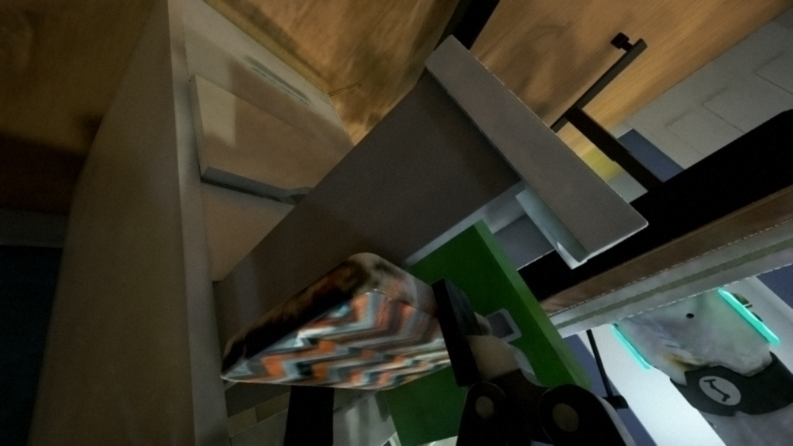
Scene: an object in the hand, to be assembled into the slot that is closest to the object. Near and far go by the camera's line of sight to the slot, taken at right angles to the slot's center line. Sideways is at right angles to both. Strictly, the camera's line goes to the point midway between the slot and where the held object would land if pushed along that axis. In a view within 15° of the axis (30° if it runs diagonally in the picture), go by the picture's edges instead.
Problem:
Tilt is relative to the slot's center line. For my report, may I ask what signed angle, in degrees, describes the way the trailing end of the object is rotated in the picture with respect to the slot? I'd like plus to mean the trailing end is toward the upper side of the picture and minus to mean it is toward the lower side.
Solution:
+18.8°
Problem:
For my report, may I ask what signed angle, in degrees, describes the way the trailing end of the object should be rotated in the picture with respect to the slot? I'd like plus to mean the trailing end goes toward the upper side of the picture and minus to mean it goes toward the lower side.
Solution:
-18.8°
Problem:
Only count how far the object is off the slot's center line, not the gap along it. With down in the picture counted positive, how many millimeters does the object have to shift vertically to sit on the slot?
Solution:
1.2 mm
